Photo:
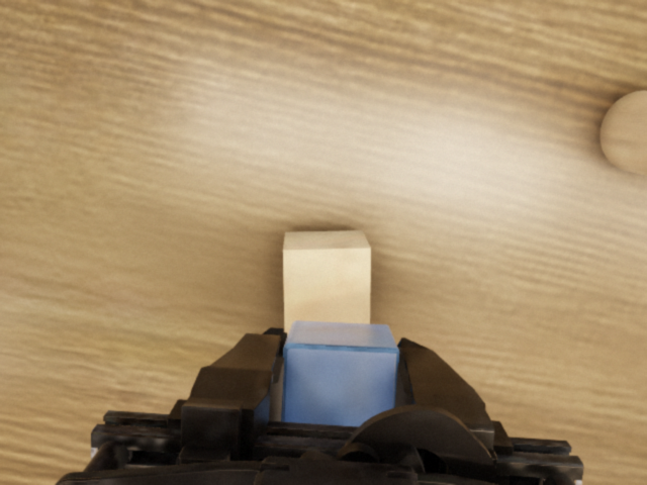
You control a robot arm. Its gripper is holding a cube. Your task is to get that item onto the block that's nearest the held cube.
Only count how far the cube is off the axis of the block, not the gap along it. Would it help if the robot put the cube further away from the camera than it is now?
No
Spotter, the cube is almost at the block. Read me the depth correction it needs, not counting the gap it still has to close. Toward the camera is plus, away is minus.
+0.7 mm
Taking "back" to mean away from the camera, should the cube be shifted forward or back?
forward
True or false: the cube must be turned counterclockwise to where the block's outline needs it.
True
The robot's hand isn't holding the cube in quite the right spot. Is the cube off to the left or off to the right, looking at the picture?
It's off to the right.
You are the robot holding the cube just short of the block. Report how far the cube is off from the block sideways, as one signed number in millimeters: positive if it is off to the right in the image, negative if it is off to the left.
+1.9 mm
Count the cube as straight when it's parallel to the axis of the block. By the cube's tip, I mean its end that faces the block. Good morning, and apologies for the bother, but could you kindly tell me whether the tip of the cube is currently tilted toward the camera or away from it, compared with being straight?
Away
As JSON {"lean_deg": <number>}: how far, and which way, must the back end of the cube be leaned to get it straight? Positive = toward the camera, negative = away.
{"lean_deg": -10}
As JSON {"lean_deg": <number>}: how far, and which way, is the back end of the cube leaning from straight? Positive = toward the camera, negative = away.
{"lean_deg": 10}
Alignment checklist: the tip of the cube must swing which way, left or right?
left
